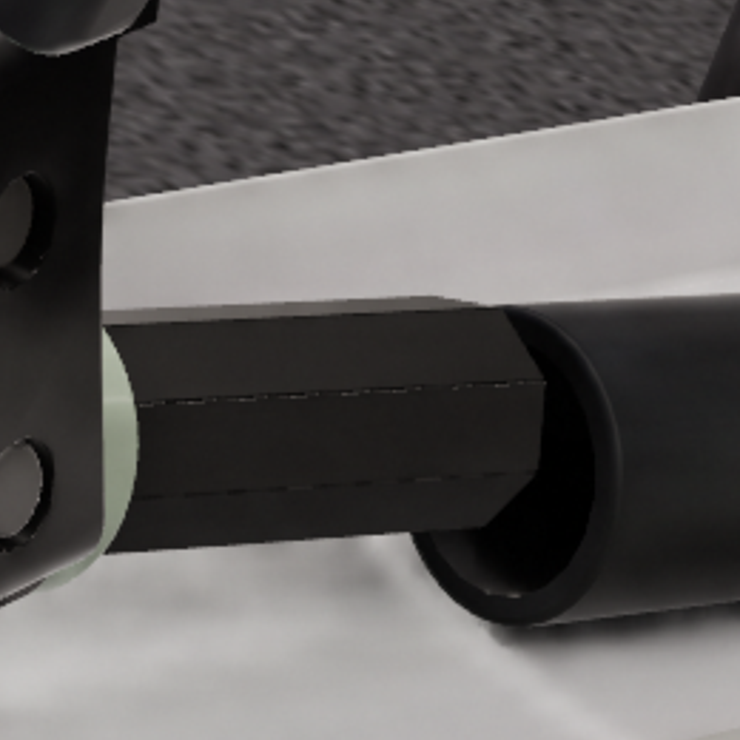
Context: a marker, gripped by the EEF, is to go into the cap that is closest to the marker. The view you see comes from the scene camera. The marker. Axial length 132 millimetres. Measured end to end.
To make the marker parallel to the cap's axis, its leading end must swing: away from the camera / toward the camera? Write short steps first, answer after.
If it were straight, the marker would be seen about 46° from end-on
It's seen about 40° from end-on
Its back end leans 46 - 40 = 6° toward the camera, so its leading end points away from the camera
Final answer: Toward
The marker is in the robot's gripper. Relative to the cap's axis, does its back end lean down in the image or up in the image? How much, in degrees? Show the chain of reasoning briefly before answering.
Leading end at (456, 411)
20 mm back along its center line: (227, 424)
If it were straight, that would be at (202, 431)
The difference has a component of 5.0 px up in the image
At about 17.72 px/mm, that's 5.0 / 17.72 = 0.3 mm
Its back end leans asin(0.3 / 20) = 1° that way, so its leading end points down in the image
Final answer: Up, 1°
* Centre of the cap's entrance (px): (502, 466)
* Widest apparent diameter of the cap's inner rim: 261 px
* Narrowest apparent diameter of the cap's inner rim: 181 px
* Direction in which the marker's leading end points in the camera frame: [0.68, -0.03, 0.73]
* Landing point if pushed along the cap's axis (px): (522, 405)
